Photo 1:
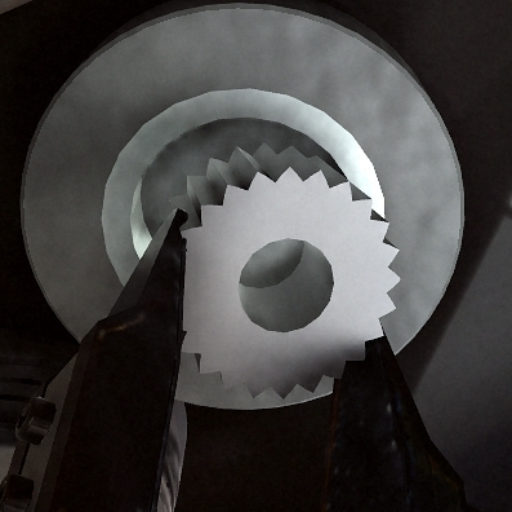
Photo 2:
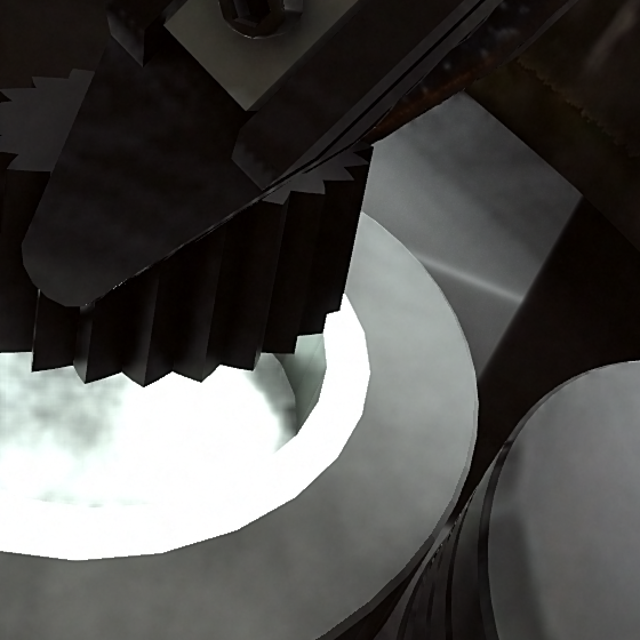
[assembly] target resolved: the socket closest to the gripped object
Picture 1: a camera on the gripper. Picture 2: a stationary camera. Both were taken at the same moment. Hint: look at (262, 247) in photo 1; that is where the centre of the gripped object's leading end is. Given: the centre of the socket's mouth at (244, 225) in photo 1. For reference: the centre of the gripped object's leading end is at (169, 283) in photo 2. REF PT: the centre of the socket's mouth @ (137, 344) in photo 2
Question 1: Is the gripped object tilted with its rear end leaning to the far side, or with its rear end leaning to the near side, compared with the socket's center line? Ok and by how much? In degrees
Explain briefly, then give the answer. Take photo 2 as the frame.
If it were straight, the gripped object would be seen about 46° from end-on
It's seen about 58° from end-on
Its rear end leans 58 - 46 = 12° to the far side, so its leading end points to the near side
Answer: Far side, 12 degrees
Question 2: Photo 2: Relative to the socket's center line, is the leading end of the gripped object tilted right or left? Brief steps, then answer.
Leading end at (169, 283)
10 mm back along its center line: (180, 209)
If it were straight, that would be at (193, 221)
The difference has a component of 16.2 px left
At about 9.67 px/mm, that's 16.2 / 9.67 = 1.7 mm
Its rear end leans asin(1.7 / 10) = 10° that way, so its leading end points right
Answer: Right
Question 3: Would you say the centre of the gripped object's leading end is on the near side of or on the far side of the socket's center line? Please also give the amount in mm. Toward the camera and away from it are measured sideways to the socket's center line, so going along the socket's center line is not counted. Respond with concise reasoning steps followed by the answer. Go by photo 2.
Photo 2: leading end at (169, 283), socket at (137, 344)
Photo 1: leading end at (262, 247), socket at (244, 225)
Let g be the gap along the axis, d the offset away from photo 2's camera, and s the offset to the right in photo 2
s ≈ 0.9 mm
In photo 2 it looks 7.3 mm out along the axis: 0.68 g + 0.73 d = 7.3
In photo 1 it looks 3.6 mm across the axis (right is positive): 1.0 d - 0.02 s = 3.6
Solving: g = 6.9 mm, d = 3.6 mm
Answer: Far side, 3.6 mm
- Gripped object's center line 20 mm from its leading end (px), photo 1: (285, 284)
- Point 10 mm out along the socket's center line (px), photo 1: (242, 248)
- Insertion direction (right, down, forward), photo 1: [-0.03, -0.33, 0.94]
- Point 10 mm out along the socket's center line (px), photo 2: (160, 283)
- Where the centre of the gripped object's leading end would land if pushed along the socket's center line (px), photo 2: (154, 323)
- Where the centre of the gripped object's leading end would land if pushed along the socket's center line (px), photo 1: (262, 231)
